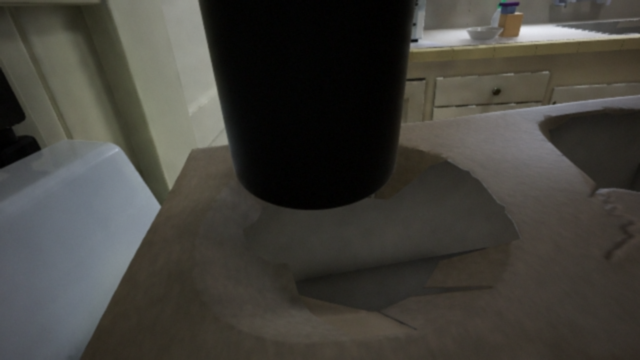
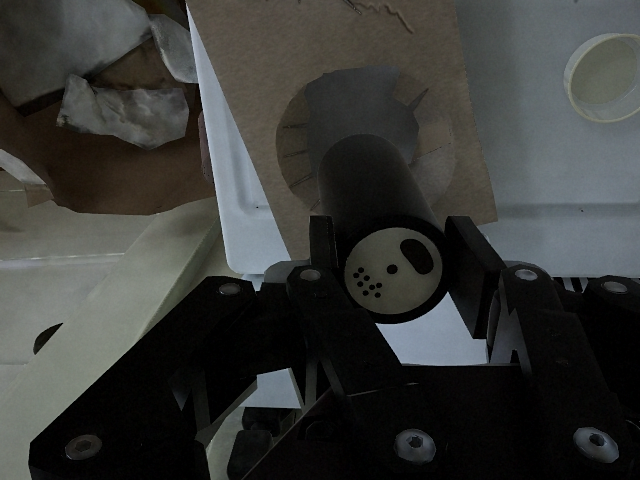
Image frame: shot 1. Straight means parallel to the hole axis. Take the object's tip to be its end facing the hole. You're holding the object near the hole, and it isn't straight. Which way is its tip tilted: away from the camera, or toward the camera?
away
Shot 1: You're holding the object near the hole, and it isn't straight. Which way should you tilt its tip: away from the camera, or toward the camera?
toward
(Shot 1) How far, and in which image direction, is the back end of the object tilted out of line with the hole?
3° to the right
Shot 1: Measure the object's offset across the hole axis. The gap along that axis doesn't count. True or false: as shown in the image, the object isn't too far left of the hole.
False
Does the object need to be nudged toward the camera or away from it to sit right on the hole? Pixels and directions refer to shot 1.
Toward it
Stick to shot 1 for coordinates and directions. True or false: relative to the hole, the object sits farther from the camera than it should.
True
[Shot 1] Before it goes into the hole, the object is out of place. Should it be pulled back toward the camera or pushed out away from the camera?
Pulled back
